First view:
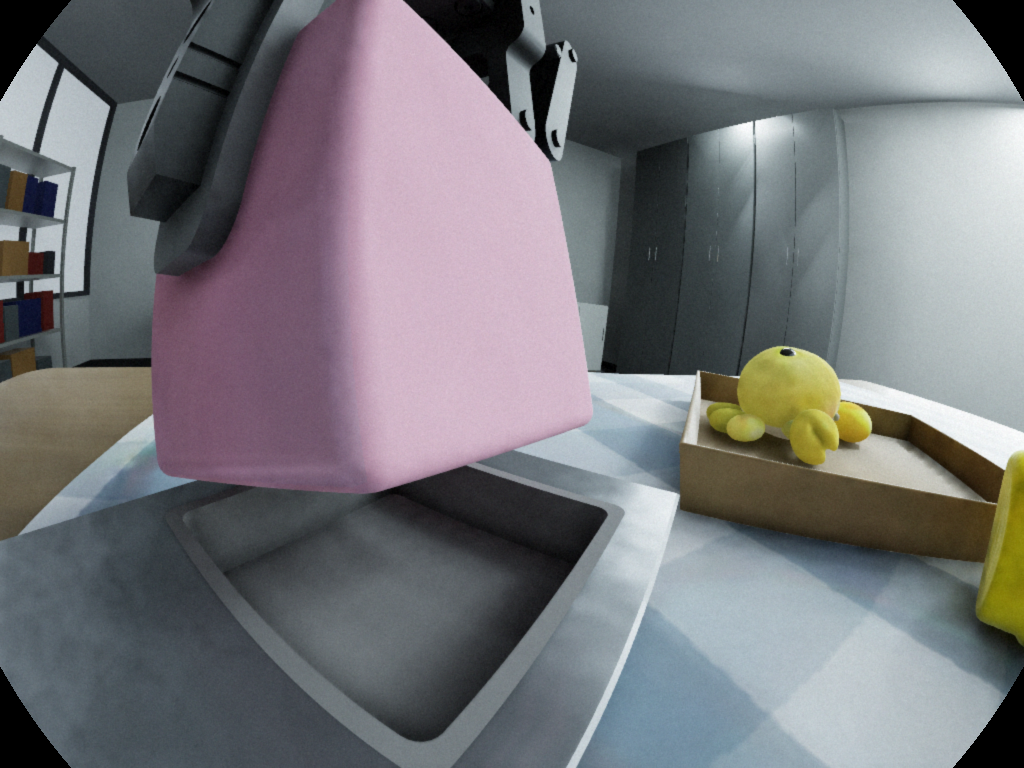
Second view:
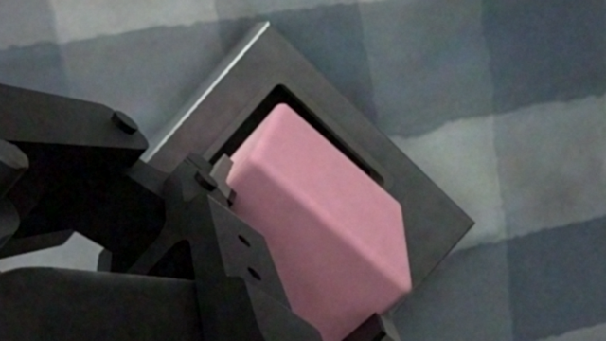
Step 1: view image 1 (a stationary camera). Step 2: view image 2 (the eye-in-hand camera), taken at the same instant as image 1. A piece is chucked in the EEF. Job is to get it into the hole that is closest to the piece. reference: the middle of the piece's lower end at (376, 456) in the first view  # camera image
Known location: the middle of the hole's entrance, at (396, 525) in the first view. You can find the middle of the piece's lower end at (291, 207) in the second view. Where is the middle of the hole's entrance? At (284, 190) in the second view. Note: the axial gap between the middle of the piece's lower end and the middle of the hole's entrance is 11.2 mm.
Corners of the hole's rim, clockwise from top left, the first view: (178, 514), (392, 439), (611, 510), (425, 752)
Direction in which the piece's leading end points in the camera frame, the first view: [0.13, 0.99, -0.07]
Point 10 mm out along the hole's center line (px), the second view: (290, 198)
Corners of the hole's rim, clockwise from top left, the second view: (279, 80), (387, 181), (288, 292), (172, 200)
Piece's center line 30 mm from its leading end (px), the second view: (278, 253)
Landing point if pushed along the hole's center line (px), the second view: (284, 198)
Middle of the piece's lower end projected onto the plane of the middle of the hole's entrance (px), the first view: (378, 525)
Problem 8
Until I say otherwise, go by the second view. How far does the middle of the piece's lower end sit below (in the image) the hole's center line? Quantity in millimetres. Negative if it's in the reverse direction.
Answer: 2.7
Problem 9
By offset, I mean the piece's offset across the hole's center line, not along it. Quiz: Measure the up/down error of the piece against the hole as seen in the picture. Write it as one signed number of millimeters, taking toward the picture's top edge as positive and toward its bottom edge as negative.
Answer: -2.7 mm
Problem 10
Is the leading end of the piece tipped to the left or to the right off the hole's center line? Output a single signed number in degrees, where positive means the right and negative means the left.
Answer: 19
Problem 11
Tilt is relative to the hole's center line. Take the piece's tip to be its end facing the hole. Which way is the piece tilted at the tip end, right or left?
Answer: Right
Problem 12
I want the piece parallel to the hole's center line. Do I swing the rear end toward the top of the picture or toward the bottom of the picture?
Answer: Up
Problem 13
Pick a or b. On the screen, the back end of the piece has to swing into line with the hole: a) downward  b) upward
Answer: b
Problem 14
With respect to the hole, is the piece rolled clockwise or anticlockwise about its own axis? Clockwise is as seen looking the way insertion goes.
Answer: Anticlockwise
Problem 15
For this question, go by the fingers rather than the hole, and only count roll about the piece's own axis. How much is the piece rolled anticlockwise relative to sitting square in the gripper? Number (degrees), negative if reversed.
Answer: 1
